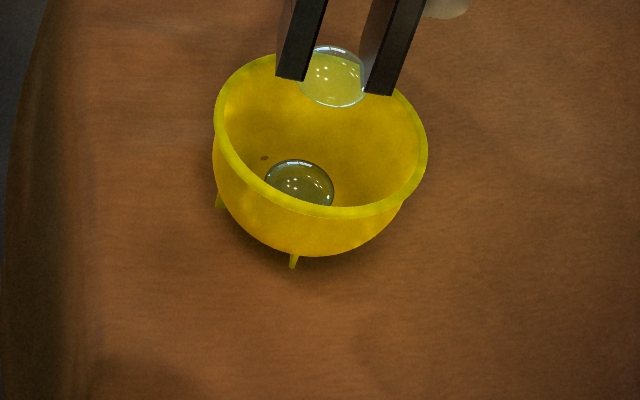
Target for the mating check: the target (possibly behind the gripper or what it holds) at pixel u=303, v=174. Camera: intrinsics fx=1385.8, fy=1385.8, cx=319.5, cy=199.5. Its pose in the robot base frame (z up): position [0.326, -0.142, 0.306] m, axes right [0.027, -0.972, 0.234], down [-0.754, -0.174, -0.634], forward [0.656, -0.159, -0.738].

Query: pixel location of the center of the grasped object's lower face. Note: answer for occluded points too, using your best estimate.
(329, 83)
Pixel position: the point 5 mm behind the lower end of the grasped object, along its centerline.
(334, 70)
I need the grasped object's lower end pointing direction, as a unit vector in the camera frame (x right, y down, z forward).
[-0.25, 0.60, 0.76]
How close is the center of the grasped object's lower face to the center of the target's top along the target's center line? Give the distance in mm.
35.3 mm
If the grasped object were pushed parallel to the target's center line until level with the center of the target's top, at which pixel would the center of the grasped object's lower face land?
(299, 169)
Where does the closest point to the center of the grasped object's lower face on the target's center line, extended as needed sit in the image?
(333, 88)
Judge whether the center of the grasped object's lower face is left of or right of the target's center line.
left
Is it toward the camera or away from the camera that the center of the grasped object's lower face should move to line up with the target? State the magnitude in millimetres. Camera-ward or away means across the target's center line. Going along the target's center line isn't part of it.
toward, 1.4 mm
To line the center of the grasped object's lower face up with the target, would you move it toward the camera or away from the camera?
toward
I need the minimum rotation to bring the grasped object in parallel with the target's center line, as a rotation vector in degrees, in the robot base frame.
[-1, 2, 0]
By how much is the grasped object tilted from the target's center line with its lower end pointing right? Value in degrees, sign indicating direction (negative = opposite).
-1
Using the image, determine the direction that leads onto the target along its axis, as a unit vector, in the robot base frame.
[0.00, 0.00, -1.00]
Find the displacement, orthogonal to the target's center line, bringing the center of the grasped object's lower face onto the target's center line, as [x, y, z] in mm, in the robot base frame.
[-1.7, -1.2, 0.0]
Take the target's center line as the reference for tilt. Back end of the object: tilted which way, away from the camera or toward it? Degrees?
Toward the camera, 2°
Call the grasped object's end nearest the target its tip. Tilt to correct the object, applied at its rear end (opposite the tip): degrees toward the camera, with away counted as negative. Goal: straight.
-2°
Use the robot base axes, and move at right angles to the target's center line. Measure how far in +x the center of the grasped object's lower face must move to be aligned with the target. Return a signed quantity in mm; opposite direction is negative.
-1.7
